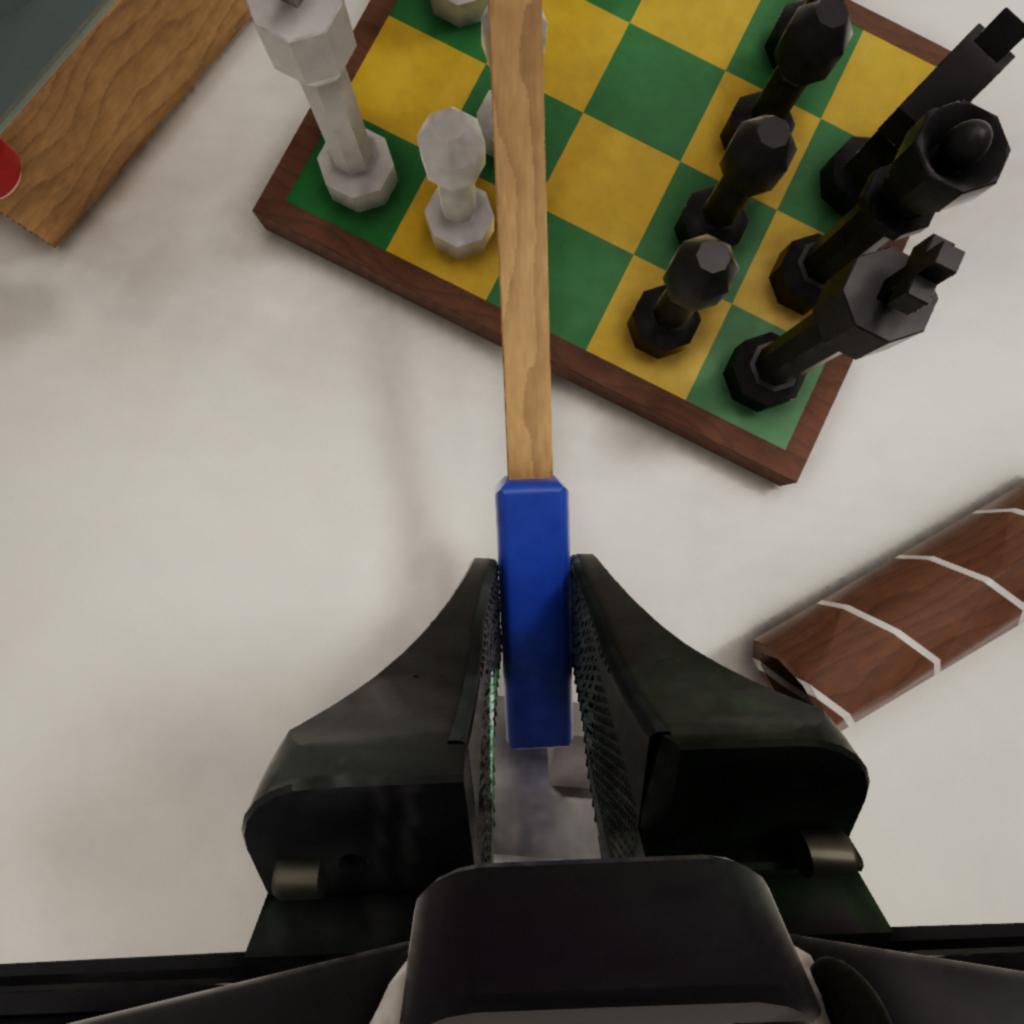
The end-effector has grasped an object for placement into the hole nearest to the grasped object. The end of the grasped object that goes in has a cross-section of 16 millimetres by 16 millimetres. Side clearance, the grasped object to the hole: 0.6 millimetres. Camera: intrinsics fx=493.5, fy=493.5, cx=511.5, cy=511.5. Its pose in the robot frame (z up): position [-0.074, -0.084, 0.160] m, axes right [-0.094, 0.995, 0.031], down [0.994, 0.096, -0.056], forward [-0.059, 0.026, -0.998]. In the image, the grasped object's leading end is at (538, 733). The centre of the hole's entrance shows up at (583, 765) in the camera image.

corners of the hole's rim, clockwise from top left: (546, 733), (612, 738), (624, 801), (549, 795)
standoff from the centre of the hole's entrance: 3.3 mm
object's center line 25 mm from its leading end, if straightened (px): (551, 656)
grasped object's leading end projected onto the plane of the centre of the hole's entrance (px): (536, 742)

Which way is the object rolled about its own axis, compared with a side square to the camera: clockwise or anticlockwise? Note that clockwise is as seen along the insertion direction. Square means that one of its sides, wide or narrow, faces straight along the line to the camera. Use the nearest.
anticlockwise

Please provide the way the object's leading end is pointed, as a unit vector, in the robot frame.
[0.96, 0.14, -0.26]

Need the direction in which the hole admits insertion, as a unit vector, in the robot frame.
[0.88, 0.00, -0.47]

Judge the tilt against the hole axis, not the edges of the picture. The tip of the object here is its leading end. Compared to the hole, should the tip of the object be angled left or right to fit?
Left.

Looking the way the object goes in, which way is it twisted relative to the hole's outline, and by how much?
Counterclockwise, 2°

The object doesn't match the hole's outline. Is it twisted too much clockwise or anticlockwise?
anticlockwise

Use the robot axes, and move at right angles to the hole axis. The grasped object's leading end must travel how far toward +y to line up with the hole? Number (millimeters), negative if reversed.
+11.2

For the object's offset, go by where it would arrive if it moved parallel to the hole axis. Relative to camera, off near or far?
Far

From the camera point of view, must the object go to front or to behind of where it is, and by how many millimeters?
To front, 2.6 mm

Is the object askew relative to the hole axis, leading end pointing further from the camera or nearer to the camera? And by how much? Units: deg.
nearer, 11°

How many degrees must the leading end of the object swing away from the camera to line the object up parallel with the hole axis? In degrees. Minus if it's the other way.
+11
